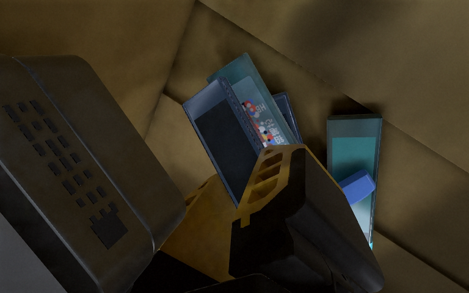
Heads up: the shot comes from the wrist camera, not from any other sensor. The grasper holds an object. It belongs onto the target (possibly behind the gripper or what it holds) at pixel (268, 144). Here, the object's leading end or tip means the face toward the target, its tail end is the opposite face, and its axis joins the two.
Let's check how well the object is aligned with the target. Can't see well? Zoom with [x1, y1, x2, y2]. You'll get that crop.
[70, 0, 350, 280]
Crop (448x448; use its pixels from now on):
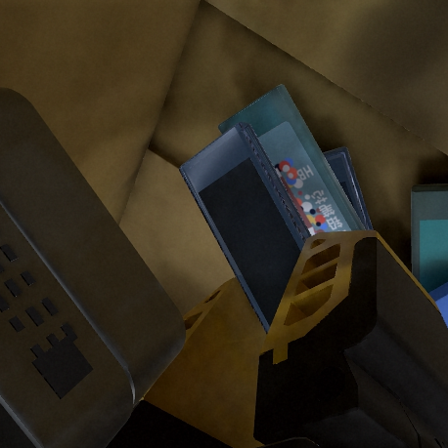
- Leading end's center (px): (283, 266)
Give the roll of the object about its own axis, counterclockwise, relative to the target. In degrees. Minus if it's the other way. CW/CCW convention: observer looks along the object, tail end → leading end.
4
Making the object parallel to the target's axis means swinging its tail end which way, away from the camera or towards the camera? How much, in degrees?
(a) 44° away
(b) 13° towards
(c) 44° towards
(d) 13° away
d
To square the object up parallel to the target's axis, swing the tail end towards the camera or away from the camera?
Away
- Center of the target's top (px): (318, 230)
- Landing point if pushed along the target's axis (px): (303, 230)
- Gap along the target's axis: 29 mm
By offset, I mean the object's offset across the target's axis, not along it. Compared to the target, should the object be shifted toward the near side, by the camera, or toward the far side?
Toward the near side, 3 mm.
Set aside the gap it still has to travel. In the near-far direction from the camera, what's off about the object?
It's too far from the camera.
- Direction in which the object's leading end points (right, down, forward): [0.42, -0.17, 0.89]
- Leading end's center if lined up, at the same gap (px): (301, 267)
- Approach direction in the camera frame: [0.32, -0.46, 0.83]
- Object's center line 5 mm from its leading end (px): (278, 269)
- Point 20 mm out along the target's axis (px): (307, 255)
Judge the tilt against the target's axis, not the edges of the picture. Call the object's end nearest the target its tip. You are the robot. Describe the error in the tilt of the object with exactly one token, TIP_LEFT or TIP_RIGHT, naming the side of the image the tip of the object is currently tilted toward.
TIP_RIGHT
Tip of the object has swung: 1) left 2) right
2
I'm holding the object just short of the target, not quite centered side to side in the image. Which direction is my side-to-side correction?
Rightward.
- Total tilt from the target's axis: 18°
